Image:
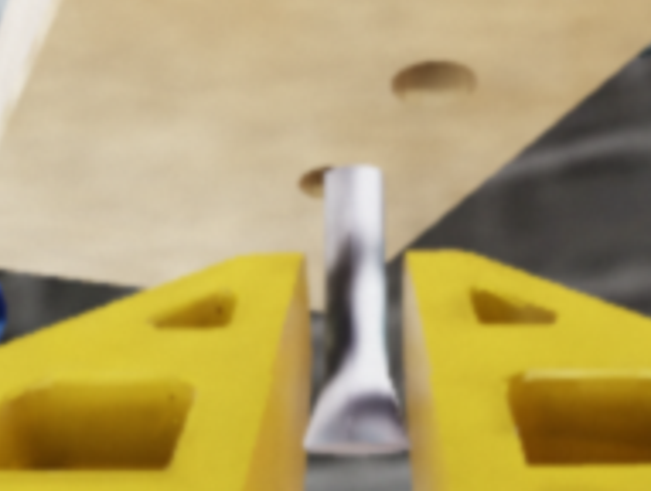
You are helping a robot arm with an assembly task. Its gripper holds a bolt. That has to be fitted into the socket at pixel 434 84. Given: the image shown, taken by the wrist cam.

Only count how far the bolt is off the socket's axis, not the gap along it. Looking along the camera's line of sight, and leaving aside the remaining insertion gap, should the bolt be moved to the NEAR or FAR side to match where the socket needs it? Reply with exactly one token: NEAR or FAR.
NEAR
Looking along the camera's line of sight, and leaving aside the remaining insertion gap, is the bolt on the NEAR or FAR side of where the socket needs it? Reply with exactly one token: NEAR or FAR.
FAR
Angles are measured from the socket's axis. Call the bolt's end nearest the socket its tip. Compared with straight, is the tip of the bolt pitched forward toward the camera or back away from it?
The tip is pitched forward toward the camera.
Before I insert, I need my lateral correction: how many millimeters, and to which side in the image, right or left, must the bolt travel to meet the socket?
7.3 mm, right
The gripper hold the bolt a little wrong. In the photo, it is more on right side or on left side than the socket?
Left side
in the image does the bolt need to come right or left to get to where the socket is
right
